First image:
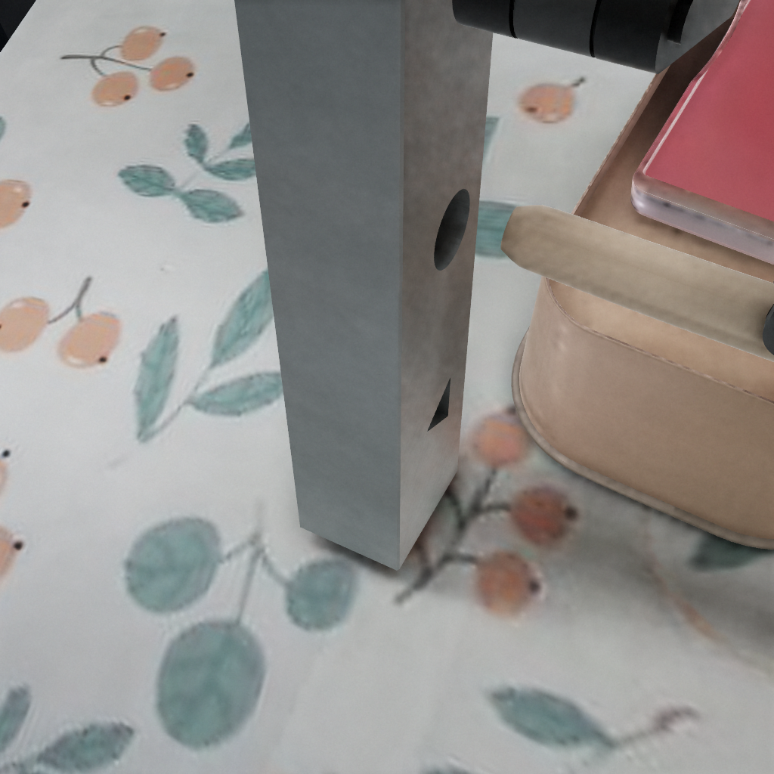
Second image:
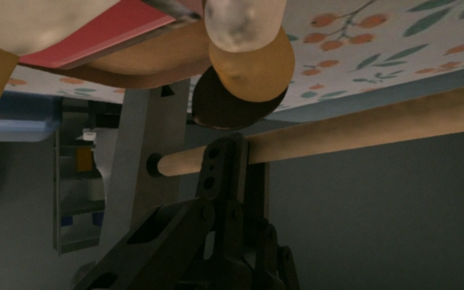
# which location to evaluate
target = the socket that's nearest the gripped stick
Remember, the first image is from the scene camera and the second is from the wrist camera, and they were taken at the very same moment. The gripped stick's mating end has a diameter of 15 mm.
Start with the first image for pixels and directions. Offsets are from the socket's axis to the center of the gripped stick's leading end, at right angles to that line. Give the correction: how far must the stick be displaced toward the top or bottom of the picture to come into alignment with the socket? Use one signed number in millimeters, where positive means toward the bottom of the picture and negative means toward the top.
+4 mm

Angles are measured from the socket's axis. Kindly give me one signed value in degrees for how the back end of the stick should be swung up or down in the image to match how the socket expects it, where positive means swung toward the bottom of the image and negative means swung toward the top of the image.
-2°

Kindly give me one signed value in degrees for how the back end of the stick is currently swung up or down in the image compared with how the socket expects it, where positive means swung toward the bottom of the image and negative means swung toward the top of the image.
+2°

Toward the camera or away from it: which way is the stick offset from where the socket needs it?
Away

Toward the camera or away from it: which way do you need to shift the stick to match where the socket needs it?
Toward

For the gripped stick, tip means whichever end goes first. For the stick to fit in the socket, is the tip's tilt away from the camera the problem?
No

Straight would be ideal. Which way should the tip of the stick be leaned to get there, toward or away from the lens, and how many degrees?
Away from the lens, 5°
